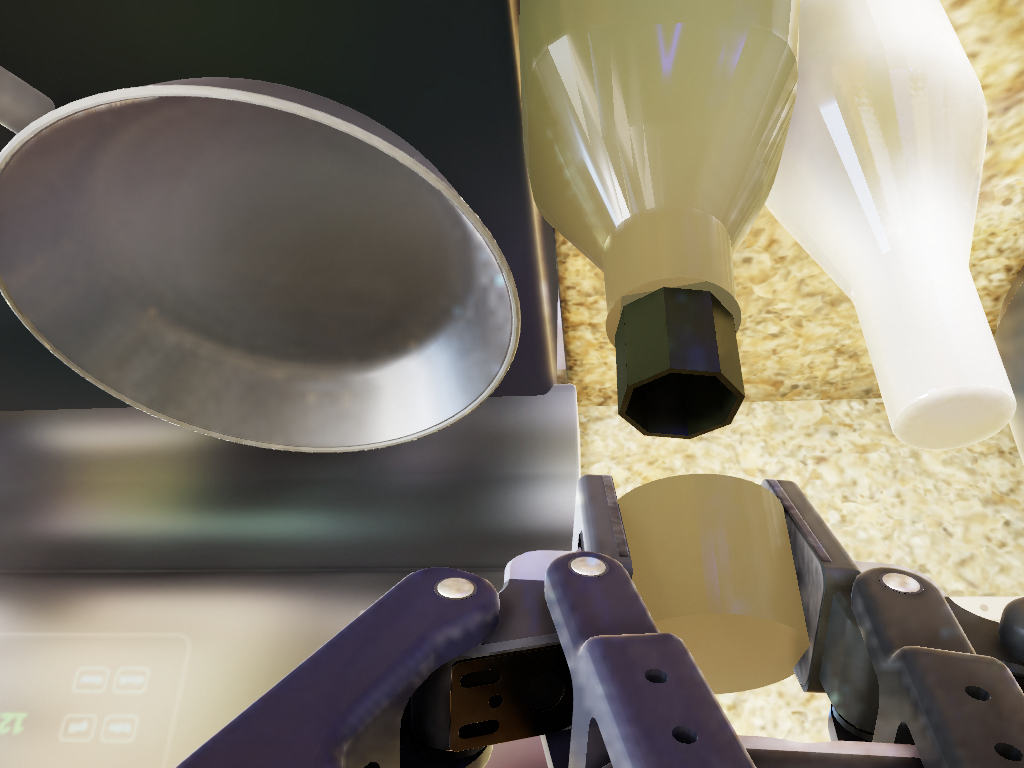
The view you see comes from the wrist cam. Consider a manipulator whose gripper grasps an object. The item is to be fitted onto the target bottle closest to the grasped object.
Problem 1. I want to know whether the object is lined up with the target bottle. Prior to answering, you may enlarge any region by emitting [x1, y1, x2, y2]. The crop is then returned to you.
[400, 110, 970, 680]
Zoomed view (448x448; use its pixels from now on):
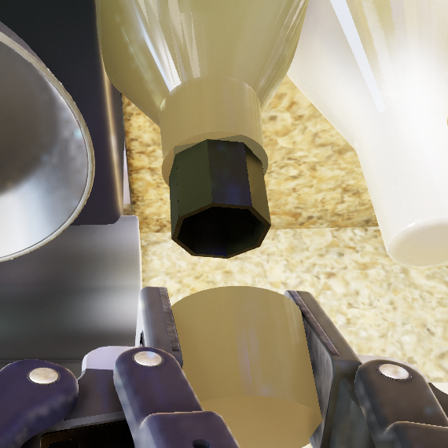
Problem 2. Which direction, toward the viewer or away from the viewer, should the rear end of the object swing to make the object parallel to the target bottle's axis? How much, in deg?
4 deg away
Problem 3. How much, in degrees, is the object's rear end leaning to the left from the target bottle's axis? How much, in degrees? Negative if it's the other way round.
-1
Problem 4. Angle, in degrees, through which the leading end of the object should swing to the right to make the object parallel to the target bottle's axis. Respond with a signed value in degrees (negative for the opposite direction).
+1
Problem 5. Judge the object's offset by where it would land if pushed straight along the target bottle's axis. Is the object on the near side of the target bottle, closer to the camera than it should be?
Yes
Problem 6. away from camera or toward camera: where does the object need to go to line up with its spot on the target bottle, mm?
away from camera, 8.5 mm
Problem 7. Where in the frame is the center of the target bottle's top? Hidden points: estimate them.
[220, 232]
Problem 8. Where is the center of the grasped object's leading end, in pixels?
[230, 323]
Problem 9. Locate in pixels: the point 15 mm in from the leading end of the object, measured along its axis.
[236, 383]
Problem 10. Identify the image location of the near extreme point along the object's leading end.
[226, 284]
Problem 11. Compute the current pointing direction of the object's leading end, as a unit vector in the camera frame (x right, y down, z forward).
[0.04, -0.76, 0.65]
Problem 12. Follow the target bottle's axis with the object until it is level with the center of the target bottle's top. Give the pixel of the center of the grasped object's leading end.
[219, 213]
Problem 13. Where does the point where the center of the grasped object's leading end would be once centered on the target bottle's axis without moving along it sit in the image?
[230, 339]
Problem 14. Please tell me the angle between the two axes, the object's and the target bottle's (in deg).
4
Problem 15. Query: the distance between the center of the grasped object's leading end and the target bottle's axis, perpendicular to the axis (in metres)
0.0085
